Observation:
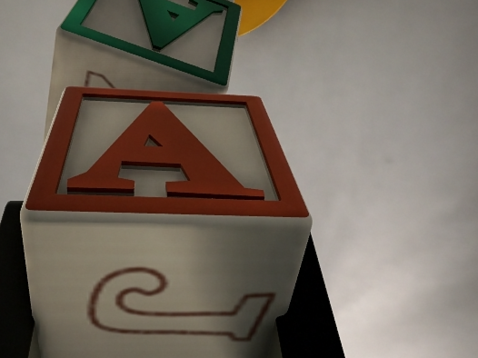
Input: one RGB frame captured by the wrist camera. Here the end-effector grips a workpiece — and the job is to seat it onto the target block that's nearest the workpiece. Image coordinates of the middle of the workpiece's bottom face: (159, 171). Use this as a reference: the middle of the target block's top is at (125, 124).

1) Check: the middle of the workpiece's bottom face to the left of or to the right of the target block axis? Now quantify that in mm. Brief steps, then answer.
Leading end at (159, 171), target block at (125, 124)
Gap along the axis ≈ 11.1 mm
Pushed straight on, it lands at (172, 128)
Its miss has a component of 45.6 px right
Scale that way ≈ 5.46 px/mm
Offset = 45.6 / 5.46 = 8.4 mm
Answer: right, 8.4 mm
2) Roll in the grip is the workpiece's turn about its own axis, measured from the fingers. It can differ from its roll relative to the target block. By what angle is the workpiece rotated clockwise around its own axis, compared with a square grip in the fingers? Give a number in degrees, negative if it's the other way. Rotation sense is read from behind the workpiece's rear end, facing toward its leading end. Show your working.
Across its leading end, its midline runs from (67, 167) to (248, 174)
Square in the fingers, that would run from (67, 170) to (248, 171)
So it's rolled about 2° clockwise
Answer: +2
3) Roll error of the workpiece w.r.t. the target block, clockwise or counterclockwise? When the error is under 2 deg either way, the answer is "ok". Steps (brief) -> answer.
Across its leading end, its midline runs from (67, 167) to (248, 174)
Matched to the target block, that would run from (69, 151) to (243, 189)
So it's rolled about 12° counterclockwise
Answer: counterclockwise
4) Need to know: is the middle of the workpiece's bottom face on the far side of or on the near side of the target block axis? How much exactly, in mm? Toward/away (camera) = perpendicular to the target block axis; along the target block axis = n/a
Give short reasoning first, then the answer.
Leading end at (159, 171), target block at (125, 124)
Gap along the axis ≈ 11.1 mm
Pushed straight on, it lands at (172, 128)
Its miss has a component of 11.4 px to the near side
Scale that way ≈ 3.98 px/mm
Offset = 11.4 / 3.98 = 2.9 mm
Answer: near side, 2.9 mm
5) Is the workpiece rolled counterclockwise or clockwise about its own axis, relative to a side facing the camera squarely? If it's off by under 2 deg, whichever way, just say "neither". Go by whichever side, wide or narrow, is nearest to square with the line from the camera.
clockwise
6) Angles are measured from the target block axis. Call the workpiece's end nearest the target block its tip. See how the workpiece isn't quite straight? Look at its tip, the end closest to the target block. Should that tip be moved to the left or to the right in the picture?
Right
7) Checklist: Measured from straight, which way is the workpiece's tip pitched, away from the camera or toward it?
The tip is pitched 15° away from the camera.
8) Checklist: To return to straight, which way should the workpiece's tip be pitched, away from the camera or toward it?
The tip should be pitched 15° toward the camera.
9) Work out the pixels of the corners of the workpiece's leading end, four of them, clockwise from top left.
(63, 82), (263, 93), (236, 241), (71, 237)
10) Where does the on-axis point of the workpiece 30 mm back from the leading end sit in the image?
(163, 316)
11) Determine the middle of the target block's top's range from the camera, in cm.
9.3 cm
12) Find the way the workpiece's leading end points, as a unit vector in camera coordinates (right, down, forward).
[-0.07, -0.54, 0.84]
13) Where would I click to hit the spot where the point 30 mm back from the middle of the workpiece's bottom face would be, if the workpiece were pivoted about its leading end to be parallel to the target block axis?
(111, 341)
